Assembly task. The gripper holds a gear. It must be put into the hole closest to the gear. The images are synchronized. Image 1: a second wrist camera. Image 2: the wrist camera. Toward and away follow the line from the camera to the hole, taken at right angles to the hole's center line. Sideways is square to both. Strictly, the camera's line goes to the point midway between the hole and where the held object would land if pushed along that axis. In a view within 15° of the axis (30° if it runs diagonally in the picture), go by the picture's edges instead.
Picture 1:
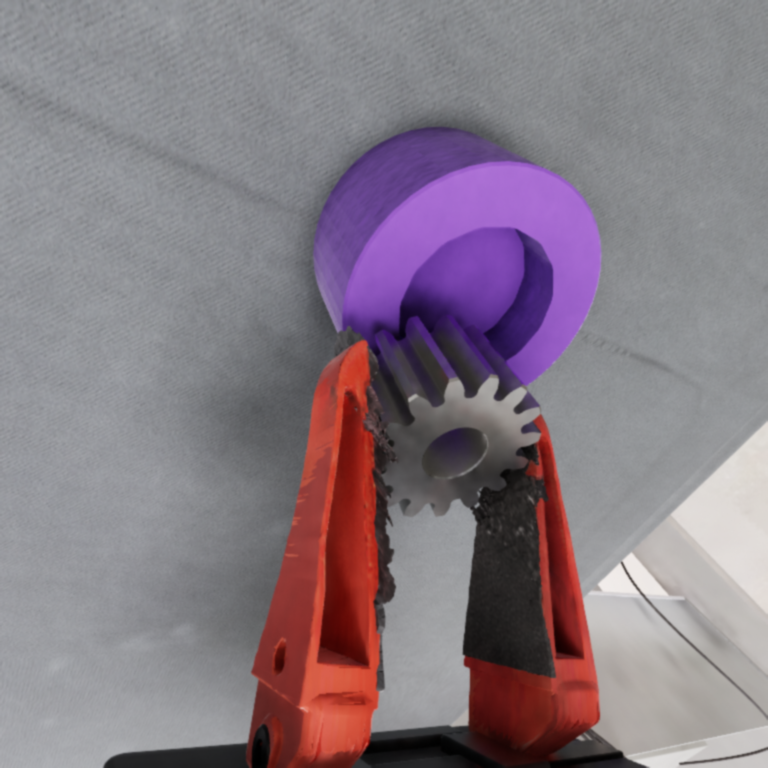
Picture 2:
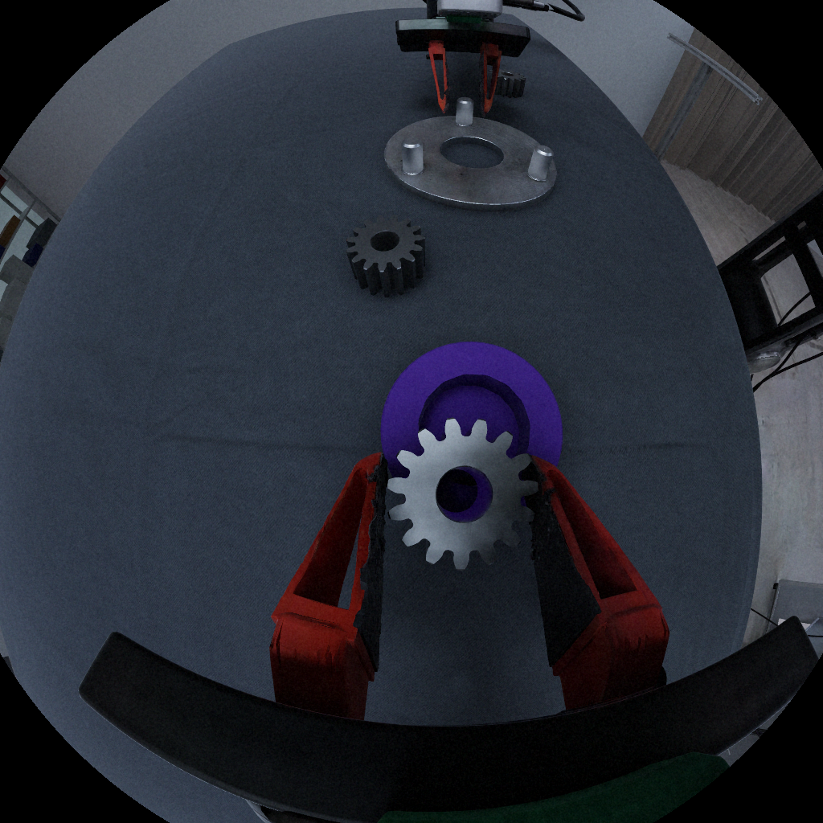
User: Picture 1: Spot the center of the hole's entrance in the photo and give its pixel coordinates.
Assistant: [478, 309]

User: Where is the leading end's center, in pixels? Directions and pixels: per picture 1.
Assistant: [418, 385]

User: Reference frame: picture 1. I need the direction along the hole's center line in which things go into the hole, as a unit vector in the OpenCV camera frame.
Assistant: [-0.28, -0.58, 0.76]

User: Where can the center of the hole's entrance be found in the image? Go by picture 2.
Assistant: [475, 428]

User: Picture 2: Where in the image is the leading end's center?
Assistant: [456, 490]

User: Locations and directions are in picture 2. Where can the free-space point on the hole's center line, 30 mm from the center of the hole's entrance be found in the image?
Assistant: [491, 411]

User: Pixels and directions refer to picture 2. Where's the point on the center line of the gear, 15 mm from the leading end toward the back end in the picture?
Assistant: [460, 492]

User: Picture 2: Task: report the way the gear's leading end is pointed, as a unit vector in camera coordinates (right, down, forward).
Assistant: [0.05, 0.20, 0.98]

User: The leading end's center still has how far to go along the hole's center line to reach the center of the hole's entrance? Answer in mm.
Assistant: 6 mm

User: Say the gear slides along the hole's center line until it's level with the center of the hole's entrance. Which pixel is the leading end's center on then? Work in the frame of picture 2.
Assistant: [454, 490]

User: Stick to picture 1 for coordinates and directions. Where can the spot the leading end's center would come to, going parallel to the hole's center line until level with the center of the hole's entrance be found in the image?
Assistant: [410, 372]

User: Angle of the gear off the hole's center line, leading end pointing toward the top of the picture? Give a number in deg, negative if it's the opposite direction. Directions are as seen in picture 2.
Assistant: +1

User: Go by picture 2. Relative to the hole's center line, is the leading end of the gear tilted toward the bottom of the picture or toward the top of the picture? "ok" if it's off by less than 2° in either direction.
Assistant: ok

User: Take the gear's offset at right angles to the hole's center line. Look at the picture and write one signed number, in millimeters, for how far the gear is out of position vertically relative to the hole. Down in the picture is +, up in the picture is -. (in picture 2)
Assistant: +23 mm

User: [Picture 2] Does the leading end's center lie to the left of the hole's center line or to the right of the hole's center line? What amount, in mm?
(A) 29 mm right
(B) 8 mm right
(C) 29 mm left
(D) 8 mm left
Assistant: D

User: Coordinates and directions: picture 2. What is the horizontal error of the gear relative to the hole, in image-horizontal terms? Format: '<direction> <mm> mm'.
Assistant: left 8 mm

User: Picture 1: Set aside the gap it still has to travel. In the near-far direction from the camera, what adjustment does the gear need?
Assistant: Move it nearer the camera.

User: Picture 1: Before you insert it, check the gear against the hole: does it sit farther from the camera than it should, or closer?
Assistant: Farther
